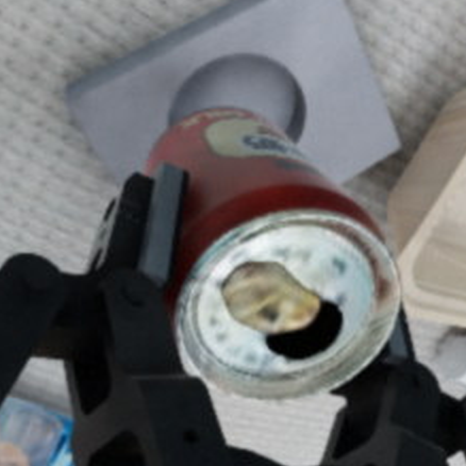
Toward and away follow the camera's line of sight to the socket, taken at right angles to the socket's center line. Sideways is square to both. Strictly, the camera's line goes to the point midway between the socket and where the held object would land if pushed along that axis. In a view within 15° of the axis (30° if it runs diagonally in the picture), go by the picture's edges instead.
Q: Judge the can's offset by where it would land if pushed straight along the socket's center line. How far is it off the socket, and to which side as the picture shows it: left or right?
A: 16.4 mm to the left
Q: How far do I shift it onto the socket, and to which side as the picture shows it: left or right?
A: 16.4 mm to the right
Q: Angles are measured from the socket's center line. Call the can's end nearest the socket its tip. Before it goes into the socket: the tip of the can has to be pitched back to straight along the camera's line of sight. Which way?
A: Toward the lens
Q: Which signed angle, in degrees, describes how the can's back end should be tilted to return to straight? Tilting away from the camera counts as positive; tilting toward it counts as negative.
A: +10°
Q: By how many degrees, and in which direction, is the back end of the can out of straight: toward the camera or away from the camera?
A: 10°, toward the camera
